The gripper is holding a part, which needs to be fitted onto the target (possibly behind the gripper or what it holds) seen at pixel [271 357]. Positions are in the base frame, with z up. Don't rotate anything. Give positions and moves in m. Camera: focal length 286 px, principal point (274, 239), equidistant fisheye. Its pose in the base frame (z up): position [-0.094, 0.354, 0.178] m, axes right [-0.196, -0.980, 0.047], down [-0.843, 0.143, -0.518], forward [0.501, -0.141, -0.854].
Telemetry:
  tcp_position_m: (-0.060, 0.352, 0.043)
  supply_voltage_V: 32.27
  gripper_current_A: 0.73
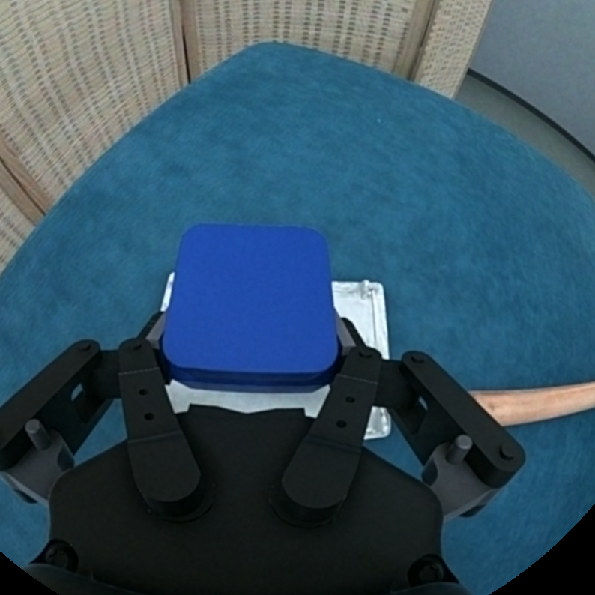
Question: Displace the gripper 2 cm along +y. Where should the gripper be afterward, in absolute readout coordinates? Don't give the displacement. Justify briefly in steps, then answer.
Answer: Now at (-0.060, 0.352, 0.043)
Move by (0.000, 0.020, 0.000)
x: -0.060 + 0.000 = -0.060
y: 0.352 + 0.020 = 0.372
z: 0.043 + 0.000 = 0.043
Final answer: (-0.060, 0.372, 0.043)
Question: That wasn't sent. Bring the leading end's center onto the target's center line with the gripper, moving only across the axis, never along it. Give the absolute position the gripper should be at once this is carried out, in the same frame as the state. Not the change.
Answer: (-0.072, 0.344, 0.043)
